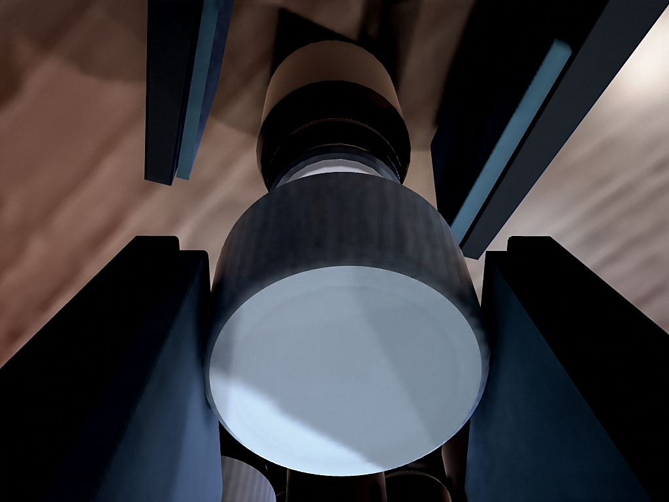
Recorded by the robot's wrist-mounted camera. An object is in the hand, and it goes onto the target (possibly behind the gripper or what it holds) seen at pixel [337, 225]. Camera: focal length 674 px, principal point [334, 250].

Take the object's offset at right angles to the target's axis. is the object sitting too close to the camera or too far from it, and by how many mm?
too close to the camera, 1.6 mm
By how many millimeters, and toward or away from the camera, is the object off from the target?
1.6 mm toward the camera.
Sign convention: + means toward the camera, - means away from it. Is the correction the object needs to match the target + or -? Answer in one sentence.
The correction is -.
